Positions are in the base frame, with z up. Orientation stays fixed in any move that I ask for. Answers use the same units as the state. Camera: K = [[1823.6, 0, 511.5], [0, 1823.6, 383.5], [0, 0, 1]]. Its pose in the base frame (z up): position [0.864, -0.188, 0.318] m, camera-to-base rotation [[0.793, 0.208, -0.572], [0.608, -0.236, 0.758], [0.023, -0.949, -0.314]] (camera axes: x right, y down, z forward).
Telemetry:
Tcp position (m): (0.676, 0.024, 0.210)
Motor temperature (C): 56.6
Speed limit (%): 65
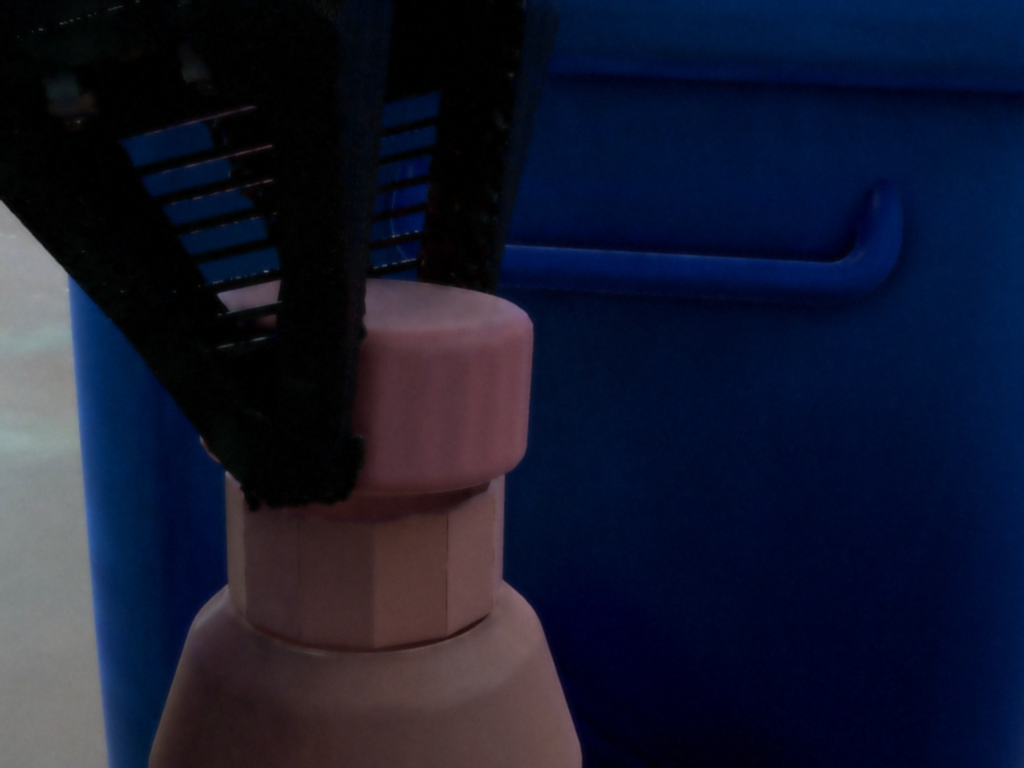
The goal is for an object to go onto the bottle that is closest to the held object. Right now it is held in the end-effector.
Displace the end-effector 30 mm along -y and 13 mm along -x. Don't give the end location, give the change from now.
(-0.013, -0.030, 0.000)

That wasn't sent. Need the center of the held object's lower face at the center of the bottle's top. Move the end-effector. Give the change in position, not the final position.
(-0.006, 0.008, -0.006)
